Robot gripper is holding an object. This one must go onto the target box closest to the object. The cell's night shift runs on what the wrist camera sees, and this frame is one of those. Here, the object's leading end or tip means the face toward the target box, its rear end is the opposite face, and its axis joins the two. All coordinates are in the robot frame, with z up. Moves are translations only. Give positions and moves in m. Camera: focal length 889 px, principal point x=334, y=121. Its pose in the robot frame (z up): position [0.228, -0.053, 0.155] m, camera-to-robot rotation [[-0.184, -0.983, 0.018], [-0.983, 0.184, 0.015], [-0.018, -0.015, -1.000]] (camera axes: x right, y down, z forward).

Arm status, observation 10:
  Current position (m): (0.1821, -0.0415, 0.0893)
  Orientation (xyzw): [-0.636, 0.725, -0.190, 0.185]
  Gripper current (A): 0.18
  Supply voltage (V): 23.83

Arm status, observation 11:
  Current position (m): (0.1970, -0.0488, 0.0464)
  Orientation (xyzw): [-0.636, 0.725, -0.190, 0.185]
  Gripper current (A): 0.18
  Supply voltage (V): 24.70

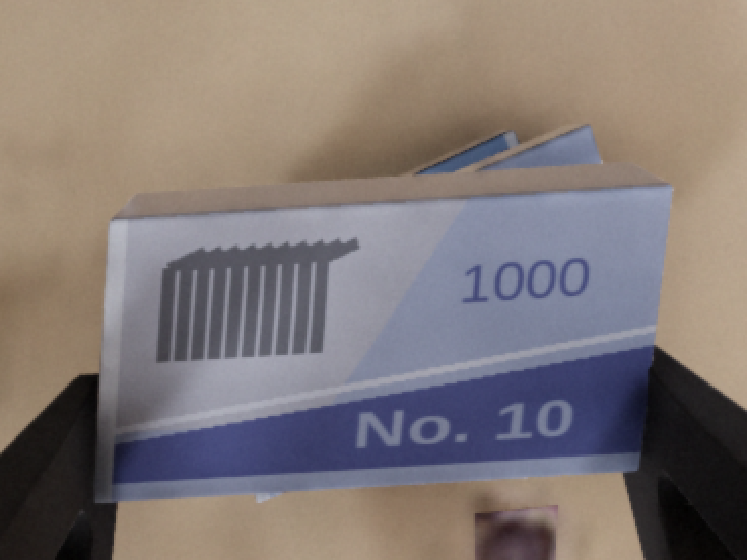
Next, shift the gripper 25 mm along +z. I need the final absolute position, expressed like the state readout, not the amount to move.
(0.1970, -0.0488, 0.0714)

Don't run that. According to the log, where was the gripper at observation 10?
(0.1821, -0.0415, 0.0893)
